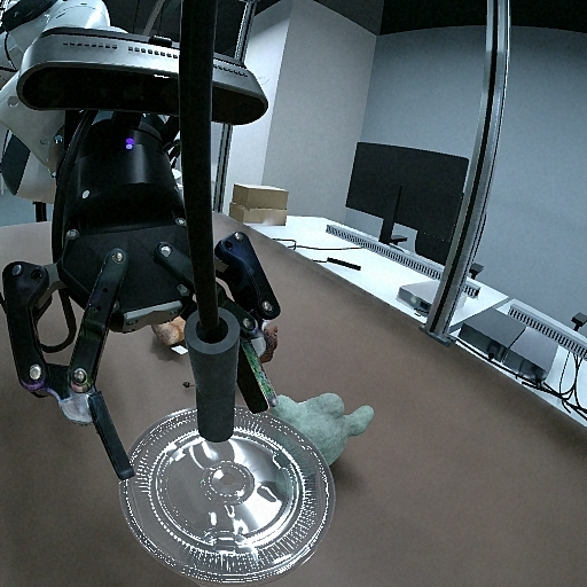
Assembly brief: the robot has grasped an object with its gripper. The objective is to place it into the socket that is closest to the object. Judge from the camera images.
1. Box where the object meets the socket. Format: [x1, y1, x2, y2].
[120, 230, 290, 400]
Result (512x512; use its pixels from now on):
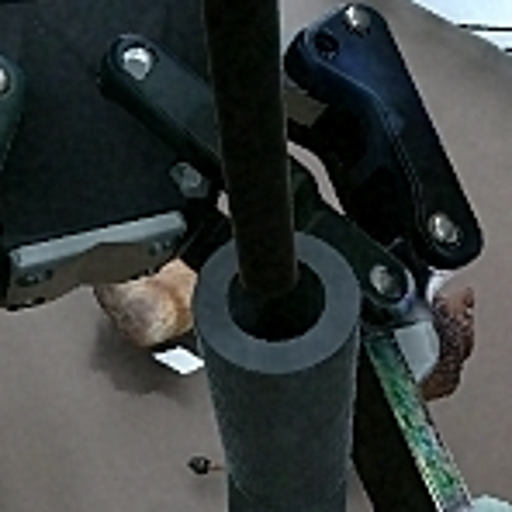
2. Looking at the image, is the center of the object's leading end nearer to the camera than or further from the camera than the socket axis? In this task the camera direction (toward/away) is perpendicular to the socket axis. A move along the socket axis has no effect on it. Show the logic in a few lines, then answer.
Leading end at [269, 275], socket at [276, 297]
Gap along the axis ≈ 9.3 mm
Pushed straight in, it lands at [272, 323]
Its miss has a component of 25.8 px nearer to the camera
Scale that way ≈ 7.98 px/mm
Offset = 25.8 / 7.98 = 3.2 mm
Final answer: nearer
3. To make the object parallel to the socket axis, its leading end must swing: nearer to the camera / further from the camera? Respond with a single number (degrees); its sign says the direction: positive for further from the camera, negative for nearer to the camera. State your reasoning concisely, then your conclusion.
If it were straight, the object would be seen about 33° from end-on
It's seen about 38° from end-on
Its back end leans 38 - 33 = 5° further from the camera, so its leading end points nearer to the camera
Final answer: 5
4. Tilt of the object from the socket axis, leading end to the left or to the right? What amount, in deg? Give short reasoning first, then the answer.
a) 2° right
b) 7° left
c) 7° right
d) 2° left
Leading end at [269, 275]
30 mm back along its center line: [242, 29]
If it were straight, that would be at [259, 47]
The difference has a component of 17.3 px to the left
At about 13.4 px/mm, that's 17.3 / 13.4 = 1.3 mm
Its back end leans asin(1.3 / 30) = 2° that way, so its leading end points to the right
Final answer: a
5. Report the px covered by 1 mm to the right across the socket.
9.2
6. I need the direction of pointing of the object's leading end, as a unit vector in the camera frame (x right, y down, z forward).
[-0.13, 0.68, 0.72]
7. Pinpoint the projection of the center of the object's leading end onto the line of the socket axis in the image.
[273, 248]
